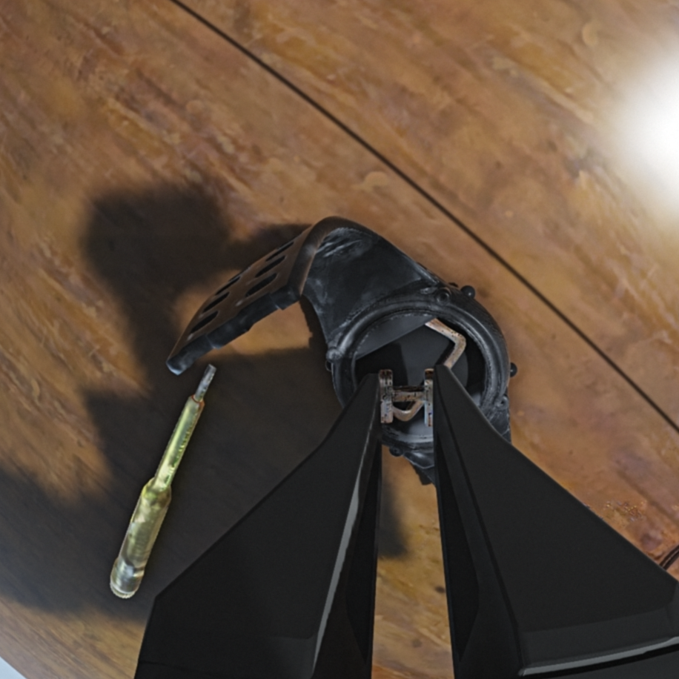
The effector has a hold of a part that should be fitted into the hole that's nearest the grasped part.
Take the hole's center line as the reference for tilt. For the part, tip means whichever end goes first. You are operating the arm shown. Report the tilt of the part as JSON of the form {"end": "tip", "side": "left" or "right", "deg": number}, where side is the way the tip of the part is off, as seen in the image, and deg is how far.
{"end": "tip", "side": "left", "deg": 5}
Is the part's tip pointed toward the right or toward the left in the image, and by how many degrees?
Toward the left, 5°
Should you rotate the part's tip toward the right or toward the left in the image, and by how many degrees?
Toward the right, 5°
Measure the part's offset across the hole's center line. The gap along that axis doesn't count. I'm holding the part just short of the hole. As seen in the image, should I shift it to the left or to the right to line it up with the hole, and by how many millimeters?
To the right, 1.6 mm
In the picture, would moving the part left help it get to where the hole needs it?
No
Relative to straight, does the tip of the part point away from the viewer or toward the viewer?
away
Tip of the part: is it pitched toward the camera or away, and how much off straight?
Away, 5°
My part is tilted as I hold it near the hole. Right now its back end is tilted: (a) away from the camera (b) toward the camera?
b
